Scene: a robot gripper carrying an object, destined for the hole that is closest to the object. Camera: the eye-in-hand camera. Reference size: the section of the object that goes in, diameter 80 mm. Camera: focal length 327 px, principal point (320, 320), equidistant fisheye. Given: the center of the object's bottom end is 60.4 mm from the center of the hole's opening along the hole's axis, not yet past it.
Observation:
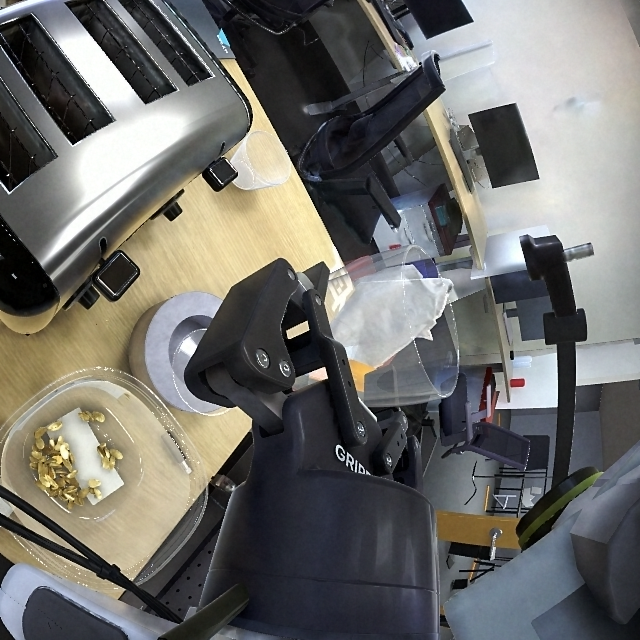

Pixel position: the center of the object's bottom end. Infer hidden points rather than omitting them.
(210, 372)
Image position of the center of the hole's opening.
(202, 352)
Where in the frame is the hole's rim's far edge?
(232, 351)
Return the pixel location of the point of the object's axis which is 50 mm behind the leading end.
(244, 365)
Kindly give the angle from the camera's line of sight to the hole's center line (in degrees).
30°
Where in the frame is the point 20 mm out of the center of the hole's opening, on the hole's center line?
(211, 351)
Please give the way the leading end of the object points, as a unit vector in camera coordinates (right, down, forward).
[-0.77, 0.22, 0.60]
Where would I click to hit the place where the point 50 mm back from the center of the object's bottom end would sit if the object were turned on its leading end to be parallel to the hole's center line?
(243, 372)
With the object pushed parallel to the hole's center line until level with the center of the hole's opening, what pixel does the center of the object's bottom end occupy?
(181, 371)
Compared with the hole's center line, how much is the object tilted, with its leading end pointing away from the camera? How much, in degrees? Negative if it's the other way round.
-1
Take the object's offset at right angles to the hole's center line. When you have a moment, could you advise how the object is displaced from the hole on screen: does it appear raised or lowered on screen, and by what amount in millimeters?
Lowered, 20 mm
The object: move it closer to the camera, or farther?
Farther
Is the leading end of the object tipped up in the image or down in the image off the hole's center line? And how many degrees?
Down, 7°
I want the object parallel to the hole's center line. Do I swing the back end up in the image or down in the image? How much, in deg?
Down, 7°
